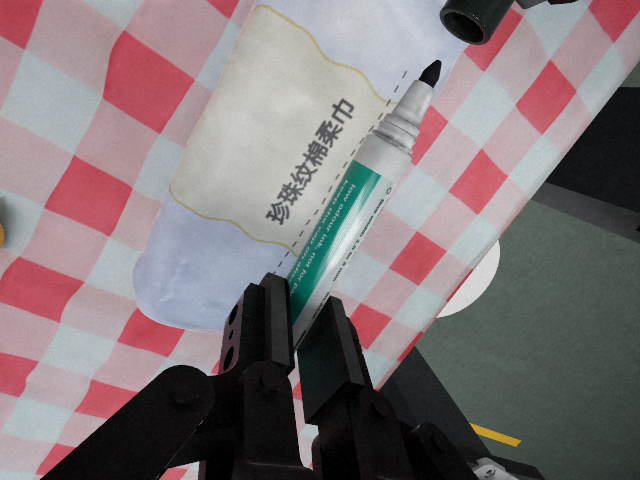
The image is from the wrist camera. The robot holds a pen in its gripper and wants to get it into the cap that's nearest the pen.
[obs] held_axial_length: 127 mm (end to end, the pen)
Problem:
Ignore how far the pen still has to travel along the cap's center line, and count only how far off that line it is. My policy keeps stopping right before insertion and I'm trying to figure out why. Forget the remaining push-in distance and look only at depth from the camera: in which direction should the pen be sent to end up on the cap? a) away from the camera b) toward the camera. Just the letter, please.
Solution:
a
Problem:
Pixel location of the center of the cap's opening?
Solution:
(463, 27)
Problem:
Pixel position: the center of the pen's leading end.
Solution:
(439, 61)
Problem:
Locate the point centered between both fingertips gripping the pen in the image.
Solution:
(292, 317)
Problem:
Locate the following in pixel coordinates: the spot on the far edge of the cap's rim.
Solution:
(458, 35)
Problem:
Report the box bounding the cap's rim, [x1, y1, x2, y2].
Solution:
[444, 12, 483, 41]
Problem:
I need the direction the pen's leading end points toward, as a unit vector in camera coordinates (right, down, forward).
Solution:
[0.48, -0.84, -0.24]
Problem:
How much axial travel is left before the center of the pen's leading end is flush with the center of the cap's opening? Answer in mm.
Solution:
11.5 mm
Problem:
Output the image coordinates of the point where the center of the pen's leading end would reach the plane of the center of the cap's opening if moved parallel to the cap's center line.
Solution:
(464, 22)
